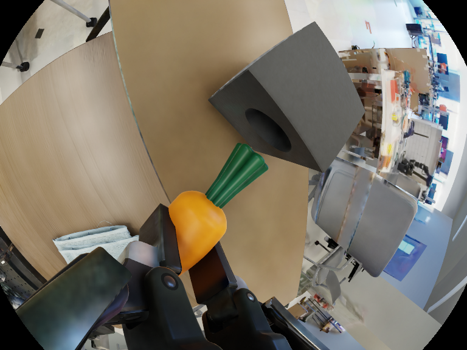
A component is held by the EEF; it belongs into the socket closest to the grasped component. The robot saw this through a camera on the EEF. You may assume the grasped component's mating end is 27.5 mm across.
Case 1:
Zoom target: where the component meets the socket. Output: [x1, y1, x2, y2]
[100, 60, 340, 300]
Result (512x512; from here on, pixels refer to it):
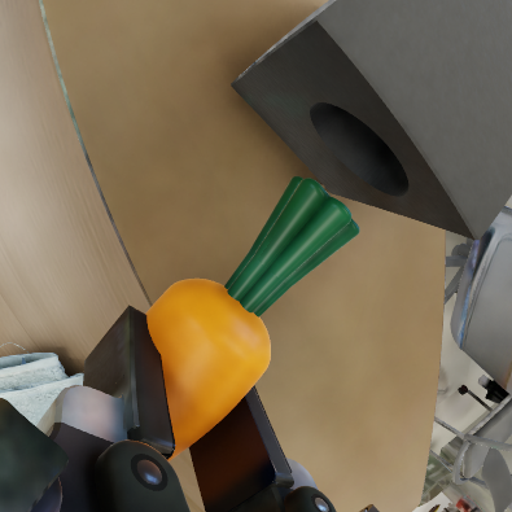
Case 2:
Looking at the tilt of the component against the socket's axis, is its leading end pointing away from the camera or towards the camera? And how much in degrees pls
0°
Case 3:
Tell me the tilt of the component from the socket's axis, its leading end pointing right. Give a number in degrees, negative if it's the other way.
-2
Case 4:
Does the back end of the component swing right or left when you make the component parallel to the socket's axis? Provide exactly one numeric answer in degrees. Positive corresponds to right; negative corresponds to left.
-2
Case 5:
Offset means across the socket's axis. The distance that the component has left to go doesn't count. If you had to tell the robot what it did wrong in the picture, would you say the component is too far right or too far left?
I'd say it's too far right.
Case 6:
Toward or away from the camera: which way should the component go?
Toward the camera
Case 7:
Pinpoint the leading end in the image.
(330, 199)
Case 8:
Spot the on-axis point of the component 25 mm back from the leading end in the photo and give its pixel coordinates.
(259, 280)
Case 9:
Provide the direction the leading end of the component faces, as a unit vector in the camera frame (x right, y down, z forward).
[0.66, -0.75, 0.04]
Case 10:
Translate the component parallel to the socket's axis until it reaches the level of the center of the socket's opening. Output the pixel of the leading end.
(363, 163)
